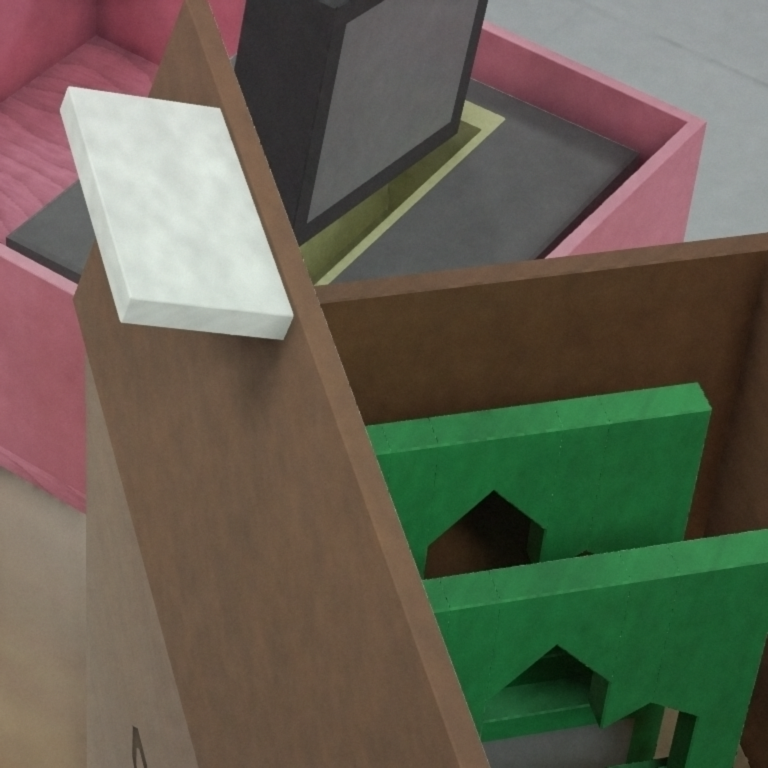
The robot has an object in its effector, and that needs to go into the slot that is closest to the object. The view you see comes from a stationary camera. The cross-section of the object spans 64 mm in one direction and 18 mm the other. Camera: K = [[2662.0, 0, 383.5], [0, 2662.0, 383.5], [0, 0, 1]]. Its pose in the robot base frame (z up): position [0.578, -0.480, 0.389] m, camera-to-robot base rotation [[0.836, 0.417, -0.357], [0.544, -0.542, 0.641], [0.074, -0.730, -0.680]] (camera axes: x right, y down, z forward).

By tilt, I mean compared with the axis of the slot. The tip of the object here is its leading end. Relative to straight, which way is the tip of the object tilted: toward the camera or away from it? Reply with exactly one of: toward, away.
toward

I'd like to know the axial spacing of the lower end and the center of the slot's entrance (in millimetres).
5.6 mm

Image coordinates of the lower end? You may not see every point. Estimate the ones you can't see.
x=337, y=173

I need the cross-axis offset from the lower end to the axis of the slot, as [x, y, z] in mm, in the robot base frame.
[1.3, 3.0, 0.0]

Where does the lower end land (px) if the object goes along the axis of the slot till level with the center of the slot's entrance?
x=336, y=196

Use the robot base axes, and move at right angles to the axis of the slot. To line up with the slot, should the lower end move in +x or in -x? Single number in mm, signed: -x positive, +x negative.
-1.3

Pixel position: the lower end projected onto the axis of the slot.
x=351, y=168

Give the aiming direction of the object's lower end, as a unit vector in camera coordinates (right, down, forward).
[-0.18, 0.80, 0.57]

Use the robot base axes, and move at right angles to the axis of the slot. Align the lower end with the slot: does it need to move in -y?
No

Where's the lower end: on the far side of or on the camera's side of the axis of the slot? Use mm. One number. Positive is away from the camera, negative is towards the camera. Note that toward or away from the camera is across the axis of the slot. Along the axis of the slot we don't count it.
-1.9

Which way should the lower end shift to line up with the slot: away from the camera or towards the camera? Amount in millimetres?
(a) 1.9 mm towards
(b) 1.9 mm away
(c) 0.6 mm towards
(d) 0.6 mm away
b

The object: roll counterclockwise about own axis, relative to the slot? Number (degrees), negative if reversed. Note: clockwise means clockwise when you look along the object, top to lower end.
1

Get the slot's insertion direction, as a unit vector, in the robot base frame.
[0.00, 0.00, -1.00]

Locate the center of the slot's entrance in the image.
x=349, y=191

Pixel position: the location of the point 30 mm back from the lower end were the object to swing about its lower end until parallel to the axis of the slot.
x=347, y=47

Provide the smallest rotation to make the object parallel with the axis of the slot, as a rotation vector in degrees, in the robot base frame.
[9, -1, 0]

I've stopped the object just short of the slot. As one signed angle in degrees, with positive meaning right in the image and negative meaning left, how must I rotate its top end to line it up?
-6°

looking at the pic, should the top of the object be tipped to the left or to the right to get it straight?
left

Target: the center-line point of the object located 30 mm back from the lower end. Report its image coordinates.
x=365, y=38
